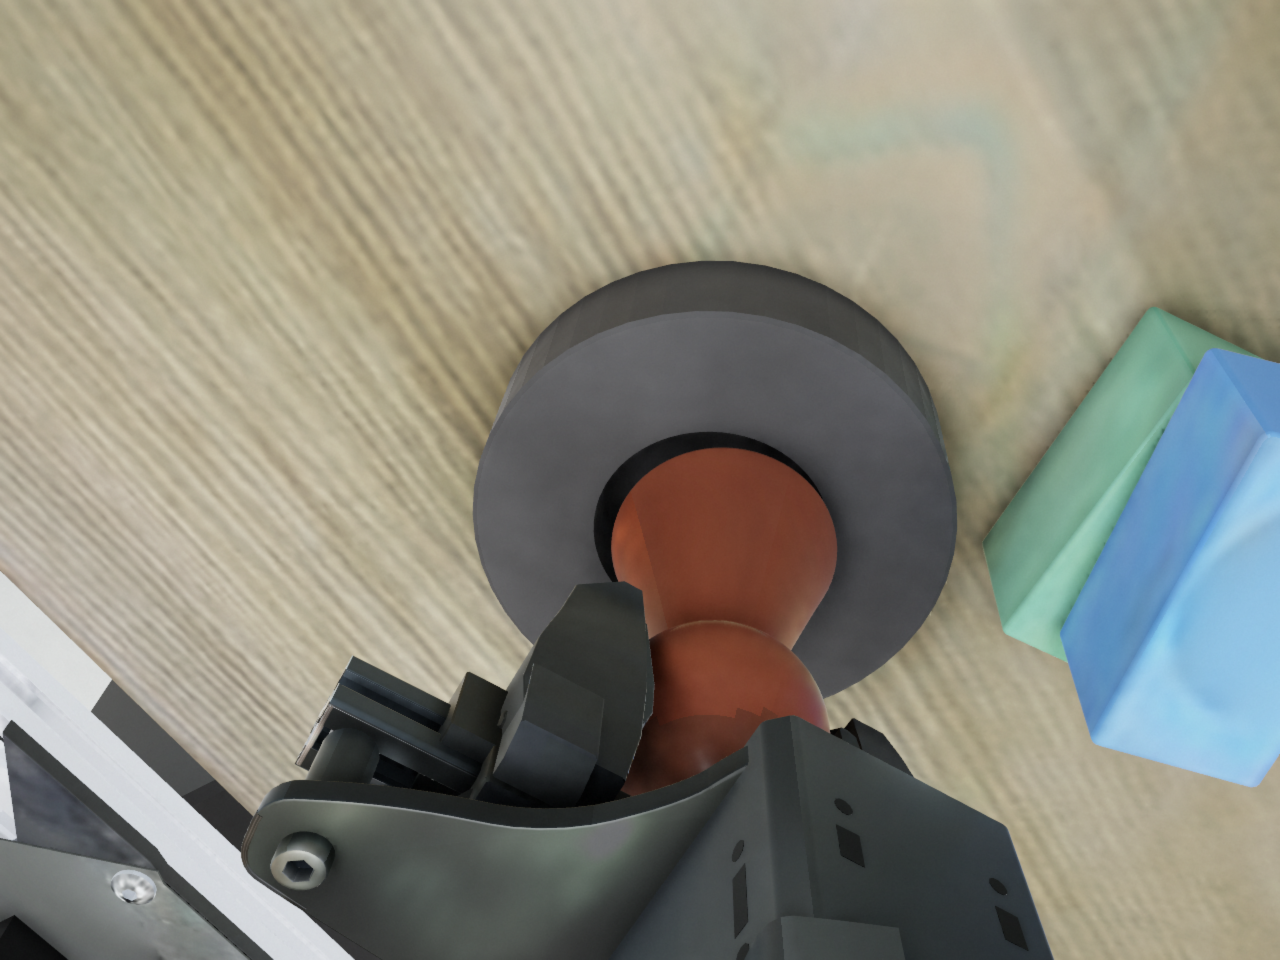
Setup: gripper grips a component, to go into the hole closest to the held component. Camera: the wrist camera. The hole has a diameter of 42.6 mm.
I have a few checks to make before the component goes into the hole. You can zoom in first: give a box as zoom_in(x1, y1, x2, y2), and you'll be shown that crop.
zoom_in(440, 330, 990, 880)
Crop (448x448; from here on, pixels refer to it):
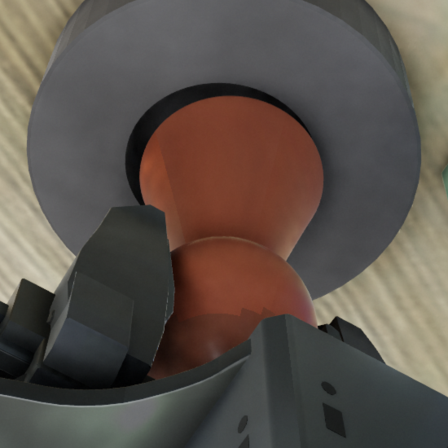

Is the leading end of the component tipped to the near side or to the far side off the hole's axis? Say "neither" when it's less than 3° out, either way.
Far side

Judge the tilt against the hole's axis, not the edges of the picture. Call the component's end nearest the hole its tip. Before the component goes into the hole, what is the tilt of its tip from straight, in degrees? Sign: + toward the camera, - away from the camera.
-6°

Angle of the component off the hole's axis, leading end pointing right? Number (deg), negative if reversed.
0

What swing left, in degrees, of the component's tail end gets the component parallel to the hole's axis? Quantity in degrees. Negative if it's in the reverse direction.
0
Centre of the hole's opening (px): (220, 167)
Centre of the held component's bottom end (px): (231, 176)
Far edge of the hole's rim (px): (216, 244)
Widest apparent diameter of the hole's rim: 193 px
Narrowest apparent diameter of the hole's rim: 160 px
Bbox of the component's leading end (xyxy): [140, 93, 322, 254]
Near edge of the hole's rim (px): (225, 83)
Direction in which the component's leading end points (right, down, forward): [0.08, -0.42, 0.90]
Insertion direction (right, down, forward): [0.08, -0.51, 0.85]
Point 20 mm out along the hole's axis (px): (216, 220)
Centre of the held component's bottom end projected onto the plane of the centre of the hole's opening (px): (231, 166)
